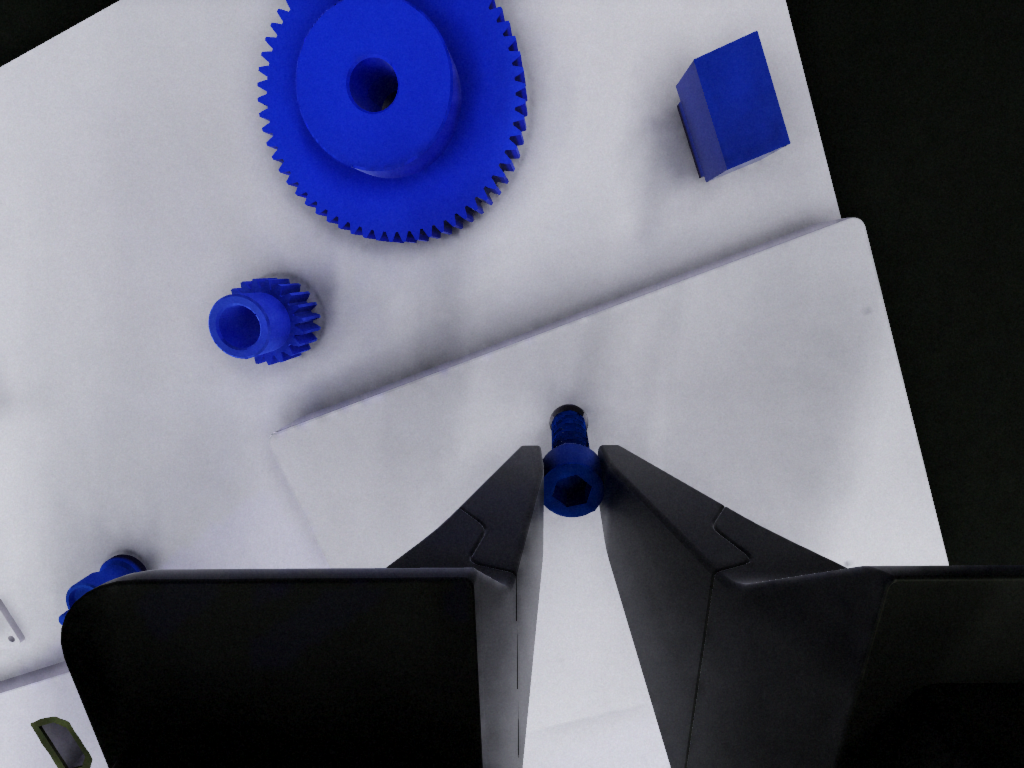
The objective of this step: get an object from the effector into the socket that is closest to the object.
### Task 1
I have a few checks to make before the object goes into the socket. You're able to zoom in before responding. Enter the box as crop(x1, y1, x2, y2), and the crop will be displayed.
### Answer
crop(490, 380, 620, 510)
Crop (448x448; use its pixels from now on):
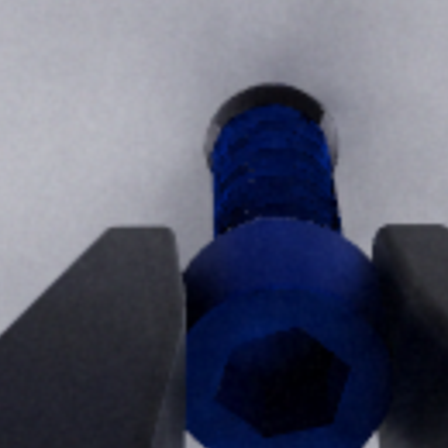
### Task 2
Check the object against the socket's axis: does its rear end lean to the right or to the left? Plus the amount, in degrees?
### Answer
0 degrees
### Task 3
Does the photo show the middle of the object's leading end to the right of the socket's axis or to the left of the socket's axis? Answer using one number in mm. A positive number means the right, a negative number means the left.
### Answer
-0.1
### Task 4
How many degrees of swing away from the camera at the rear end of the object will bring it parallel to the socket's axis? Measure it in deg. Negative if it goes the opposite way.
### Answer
-10
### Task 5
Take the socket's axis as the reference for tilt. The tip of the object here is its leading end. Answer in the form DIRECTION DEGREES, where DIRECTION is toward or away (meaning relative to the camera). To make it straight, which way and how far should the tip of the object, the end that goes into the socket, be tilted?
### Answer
away 10
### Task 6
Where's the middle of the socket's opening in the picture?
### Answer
[271, 148]
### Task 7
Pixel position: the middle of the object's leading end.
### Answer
[270, 153]
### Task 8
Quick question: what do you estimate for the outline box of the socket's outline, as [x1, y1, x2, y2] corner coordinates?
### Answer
[207, 85, 335, 209]
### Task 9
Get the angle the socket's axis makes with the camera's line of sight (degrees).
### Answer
17 degrees
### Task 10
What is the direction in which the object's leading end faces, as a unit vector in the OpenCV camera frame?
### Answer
[0.07, -0.39, 0.92]
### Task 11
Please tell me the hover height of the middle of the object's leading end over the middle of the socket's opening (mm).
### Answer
1.4 mm
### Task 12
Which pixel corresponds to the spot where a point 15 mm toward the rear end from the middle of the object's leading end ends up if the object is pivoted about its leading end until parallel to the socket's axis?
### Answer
[274, 224]
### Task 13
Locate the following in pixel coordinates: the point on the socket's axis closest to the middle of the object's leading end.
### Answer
[272, 154]
